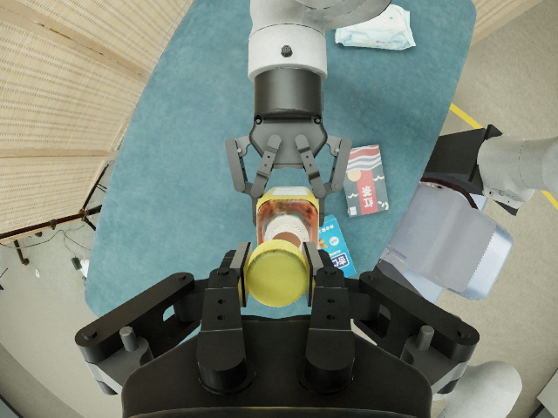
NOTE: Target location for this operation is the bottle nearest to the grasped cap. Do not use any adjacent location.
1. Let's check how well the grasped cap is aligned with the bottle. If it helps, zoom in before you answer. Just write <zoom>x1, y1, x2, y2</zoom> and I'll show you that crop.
<zoom>210, 210, 320, 320</zoom>
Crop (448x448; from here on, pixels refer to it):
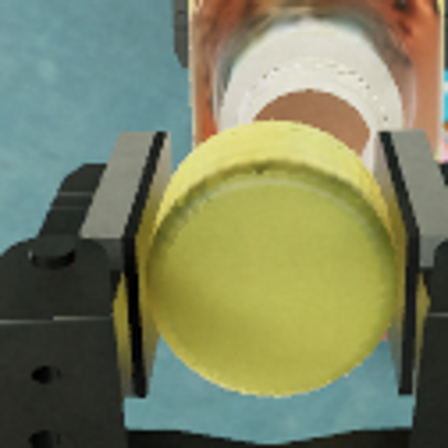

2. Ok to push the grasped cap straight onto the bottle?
No. Swing the grasped cap's back end 3.3° to the left, pivoting on its leading end. Shift the grasped cap 4 mm to the right and 1 mm nearer to the camera. Then push it straight on.
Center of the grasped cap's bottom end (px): (273, 228)
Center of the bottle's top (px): (309, 152)
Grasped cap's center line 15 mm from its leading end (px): (272, 269)
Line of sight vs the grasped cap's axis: 20.2°
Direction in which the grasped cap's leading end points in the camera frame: [0.00, -0.14, 0.99]
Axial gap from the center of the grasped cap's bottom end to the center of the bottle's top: 35 mm
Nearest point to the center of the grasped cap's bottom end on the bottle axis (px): (301, 225)
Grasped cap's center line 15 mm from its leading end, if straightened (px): (265, 270)
